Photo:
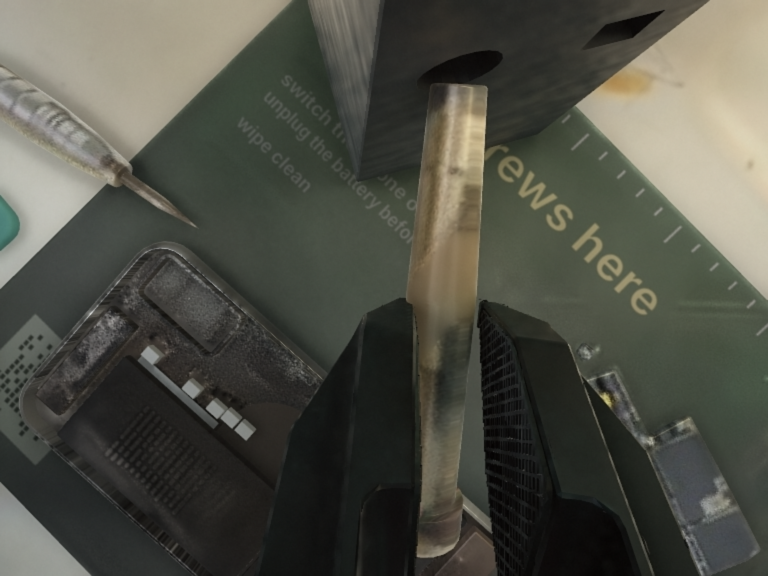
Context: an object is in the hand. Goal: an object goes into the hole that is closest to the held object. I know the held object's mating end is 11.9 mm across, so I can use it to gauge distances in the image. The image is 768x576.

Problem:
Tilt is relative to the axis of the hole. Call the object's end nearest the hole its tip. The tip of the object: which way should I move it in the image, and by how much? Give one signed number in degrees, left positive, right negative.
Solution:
21°
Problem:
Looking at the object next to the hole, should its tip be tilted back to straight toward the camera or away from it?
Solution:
Its tip should be tilted back away from the camera.
